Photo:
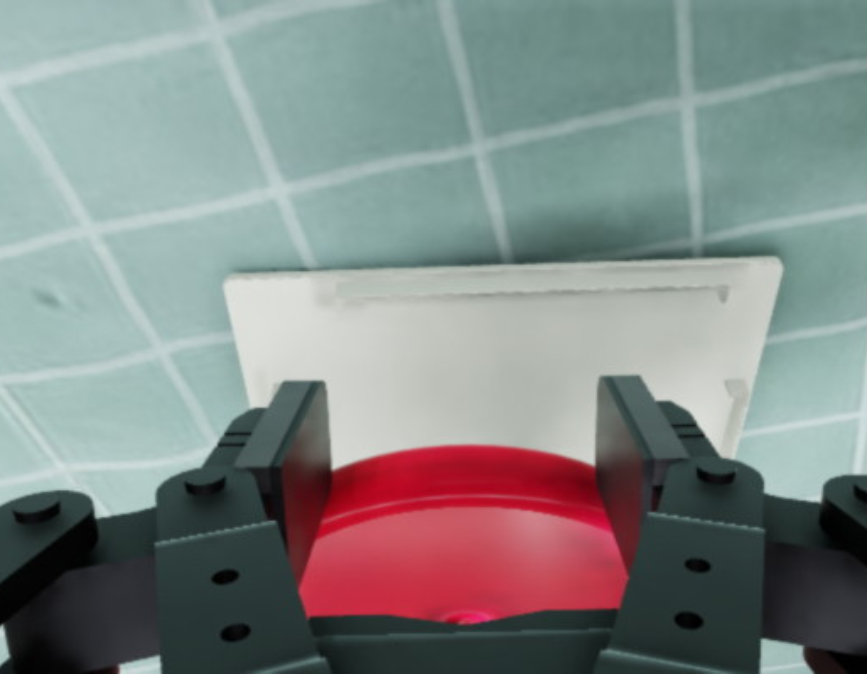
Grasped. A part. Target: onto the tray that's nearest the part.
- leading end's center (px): [465, 579]
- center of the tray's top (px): [503, 409]
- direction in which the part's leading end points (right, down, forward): [-0.03, -0.68, 0.73]
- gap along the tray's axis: 64 mm
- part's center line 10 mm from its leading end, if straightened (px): [466, 620]
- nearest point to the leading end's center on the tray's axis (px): [519, 609]
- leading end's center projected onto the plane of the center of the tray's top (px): [458, 377]
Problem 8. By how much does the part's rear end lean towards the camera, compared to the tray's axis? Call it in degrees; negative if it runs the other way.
-1
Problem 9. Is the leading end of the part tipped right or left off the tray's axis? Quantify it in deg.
1 degree right
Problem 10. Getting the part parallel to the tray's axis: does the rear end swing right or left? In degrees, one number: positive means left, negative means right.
-1
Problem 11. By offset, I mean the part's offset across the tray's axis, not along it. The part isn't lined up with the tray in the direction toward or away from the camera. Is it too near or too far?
Too near
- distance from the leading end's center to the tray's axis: 18 mm
